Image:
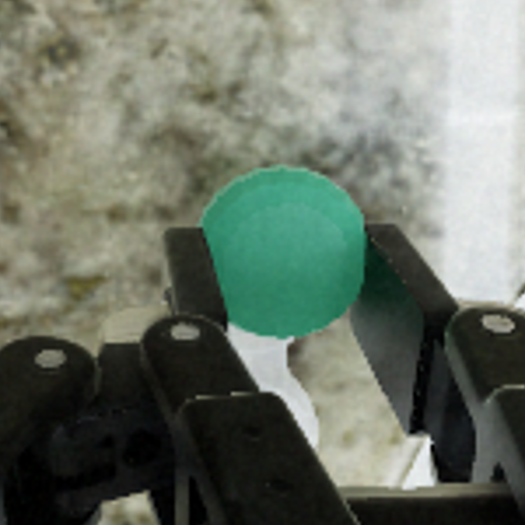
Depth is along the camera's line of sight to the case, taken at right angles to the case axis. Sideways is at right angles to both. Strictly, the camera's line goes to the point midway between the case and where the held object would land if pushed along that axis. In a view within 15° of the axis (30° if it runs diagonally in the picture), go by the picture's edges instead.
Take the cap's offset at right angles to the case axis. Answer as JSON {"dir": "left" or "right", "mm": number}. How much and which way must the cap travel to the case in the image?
{"dir": "left", "mm": 7.7}

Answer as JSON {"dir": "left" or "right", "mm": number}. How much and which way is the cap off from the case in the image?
{"dir": "right", "mm": 7.7}

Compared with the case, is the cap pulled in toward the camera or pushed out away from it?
Pulled in

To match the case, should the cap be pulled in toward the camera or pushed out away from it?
Pushed out
